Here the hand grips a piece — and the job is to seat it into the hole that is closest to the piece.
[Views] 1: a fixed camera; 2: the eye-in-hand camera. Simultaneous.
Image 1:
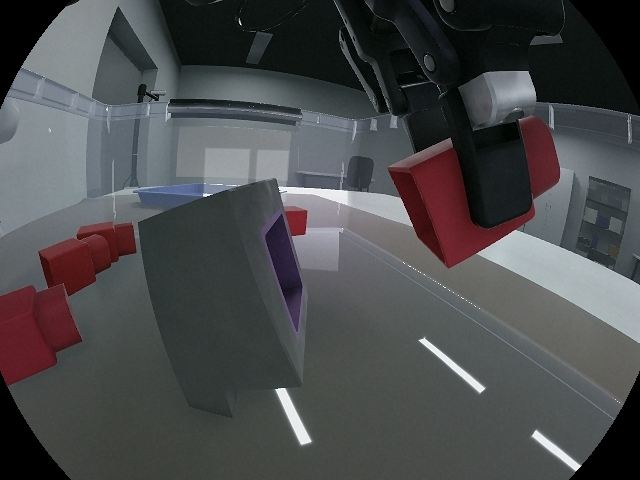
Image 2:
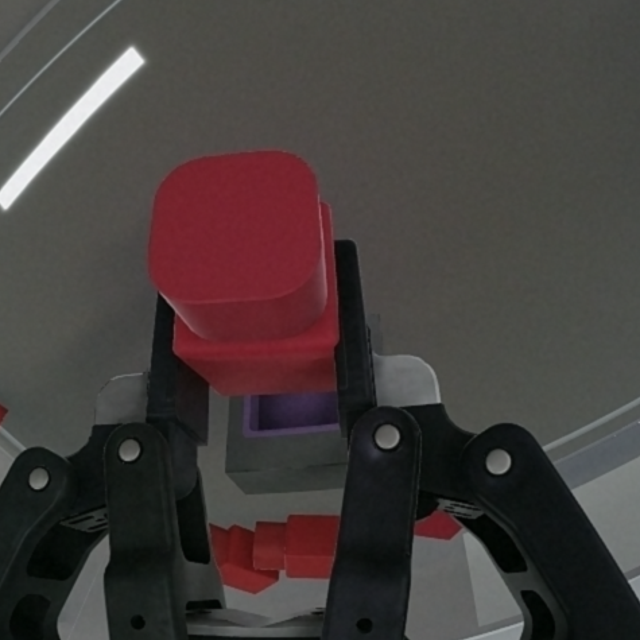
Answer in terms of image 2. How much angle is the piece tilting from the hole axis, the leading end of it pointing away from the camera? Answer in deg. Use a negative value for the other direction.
+16
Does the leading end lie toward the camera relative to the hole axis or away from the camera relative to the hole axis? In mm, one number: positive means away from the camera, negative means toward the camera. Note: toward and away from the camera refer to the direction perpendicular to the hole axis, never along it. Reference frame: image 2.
-11.0
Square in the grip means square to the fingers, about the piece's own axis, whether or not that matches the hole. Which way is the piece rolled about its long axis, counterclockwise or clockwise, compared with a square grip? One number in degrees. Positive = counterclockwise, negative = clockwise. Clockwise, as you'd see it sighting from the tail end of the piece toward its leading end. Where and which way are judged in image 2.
-2
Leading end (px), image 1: [415, 211]
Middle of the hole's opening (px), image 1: [288, 267]
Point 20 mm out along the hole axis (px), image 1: [344, 255]
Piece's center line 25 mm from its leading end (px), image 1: [474, 181]
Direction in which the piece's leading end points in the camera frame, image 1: [-0.88, 0.44, 0.21]
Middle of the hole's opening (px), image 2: [297, 383]
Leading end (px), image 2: [278, 334]
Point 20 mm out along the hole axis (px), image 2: [285, 353]
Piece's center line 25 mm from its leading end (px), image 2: [263, 298]
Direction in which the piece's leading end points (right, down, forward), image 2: [0.16, 0.43, 0.89]
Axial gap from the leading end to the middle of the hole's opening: 45.9 mm
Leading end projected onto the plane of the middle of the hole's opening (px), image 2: [307, 409]
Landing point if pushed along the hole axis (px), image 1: [278, 242]
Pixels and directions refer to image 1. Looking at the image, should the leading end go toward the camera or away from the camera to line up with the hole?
Away
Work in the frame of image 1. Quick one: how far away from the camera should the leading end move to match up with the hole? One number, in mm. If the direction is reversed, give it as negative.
+6.6
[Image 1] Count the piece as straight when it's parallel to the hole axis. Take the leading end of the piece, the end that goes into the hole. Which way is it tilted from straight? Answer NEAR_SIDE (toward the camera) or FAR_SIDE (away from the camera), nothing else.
FAR_SIDE
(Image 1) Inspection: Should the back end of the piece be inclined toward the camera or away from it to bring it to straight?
The back end should be inclined 10° away from the camera.
